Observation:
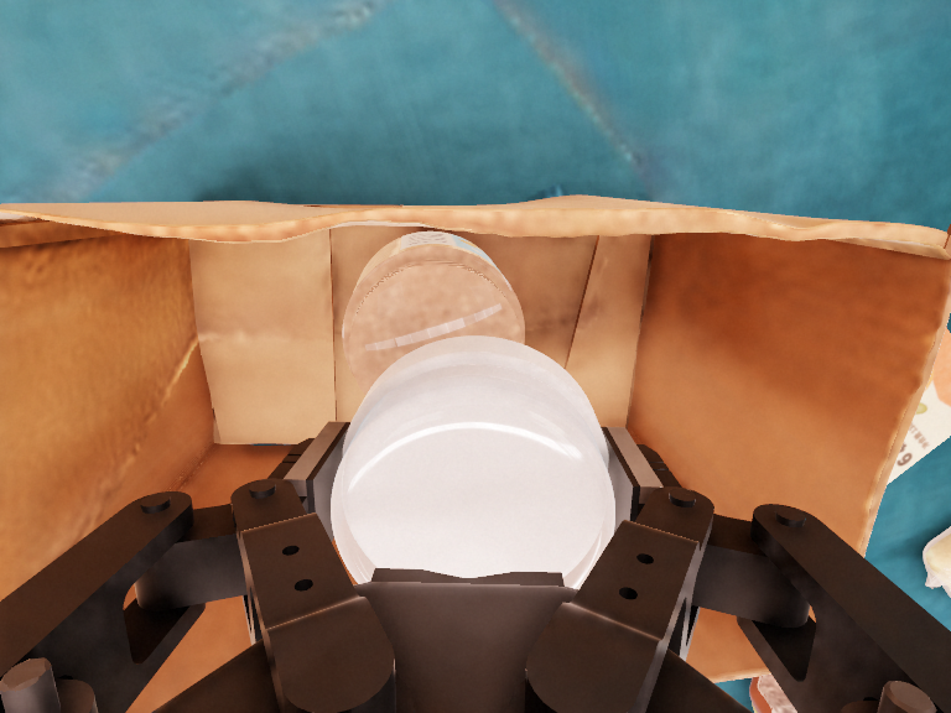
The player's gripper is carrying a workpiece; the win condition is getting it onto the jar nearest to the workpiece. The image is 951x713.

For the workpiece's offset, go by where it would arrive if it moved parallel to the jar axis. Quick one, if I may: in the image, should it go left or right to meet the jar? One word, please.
left

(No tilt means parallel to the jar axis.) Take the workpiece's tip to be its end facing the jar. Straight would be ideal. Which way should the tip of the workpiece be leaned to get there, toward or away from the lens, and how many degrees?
Toward the lens, 2.5°

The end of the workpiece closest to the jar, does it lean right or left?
It leans right.

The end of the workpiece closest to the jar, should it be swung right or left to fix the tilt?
It should be swung left.

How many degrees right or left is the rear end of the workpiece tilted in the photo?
7.7° left.

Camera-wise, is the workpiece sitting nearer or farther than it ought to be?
farther

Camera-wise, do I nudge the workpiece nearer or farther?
nearer
